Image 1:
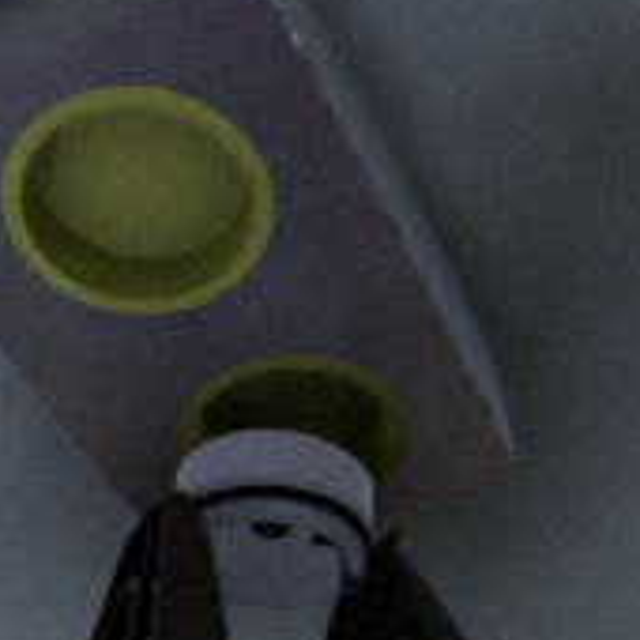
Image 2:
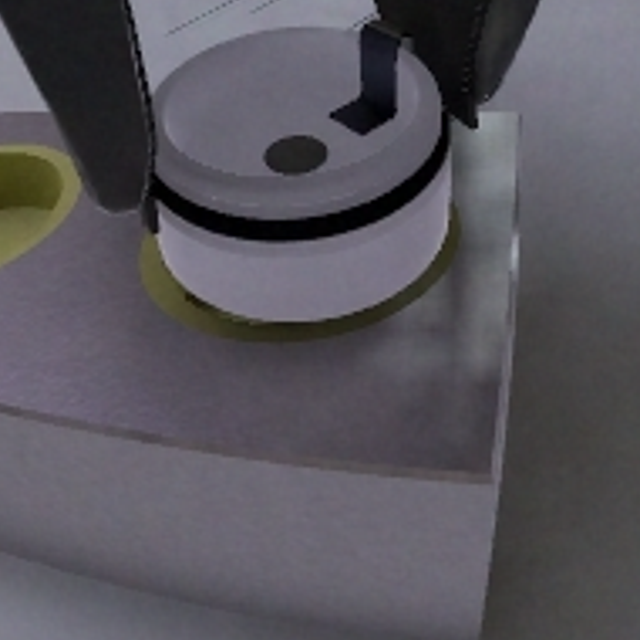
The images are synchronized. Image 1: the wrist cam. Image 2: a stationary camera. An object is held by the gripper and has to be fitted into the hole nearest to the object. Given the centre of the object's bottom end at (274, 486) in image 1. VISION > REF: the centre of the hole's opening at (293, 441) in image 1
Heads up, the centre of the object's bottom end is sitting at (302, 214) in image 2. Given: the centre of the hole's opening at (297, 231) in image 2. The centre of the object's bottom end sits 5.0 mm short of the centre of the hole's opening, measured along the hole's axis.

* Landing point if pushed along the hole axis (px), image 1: (273, 460)
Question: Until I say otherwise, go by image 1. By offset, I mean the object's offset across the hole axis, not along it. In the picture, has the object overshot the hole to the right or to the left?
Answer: It has overshot to the left.
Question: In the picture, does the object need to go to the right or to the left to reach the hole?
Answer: It needs to go to the right.
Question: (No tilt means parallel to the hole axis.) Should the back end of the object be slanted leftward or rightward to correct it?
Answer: It should be slanted rightward.
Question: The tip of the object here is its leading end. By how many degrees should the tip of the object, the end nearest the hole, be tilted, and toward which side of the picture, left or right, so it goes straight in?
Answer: 4° to the left
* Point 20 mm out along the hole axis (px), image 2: (269, 47)
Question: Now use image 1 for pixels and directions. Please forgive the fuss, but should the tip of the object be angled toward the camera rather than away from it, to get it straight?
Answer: No
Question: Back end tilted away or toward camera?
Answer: away
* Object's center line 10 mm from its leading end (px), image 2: (293, 126)
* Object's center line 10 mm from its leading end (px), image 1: (269, 546)
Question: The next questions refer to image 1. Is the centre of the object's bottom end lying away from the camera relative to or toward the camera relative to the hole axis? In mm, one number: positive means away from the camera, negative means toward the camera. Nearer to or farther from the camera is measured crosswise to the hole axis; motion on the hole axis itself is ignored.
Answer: 4
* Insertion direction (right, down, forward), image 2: [0.15, 0.87, 0.47]
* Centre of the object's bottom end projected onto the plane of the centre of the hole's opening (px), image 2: (308, 258)
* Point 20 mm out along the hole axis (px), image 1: (298, 552)
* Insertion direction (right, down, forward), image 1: [-0.03, -0.50, 0.87]
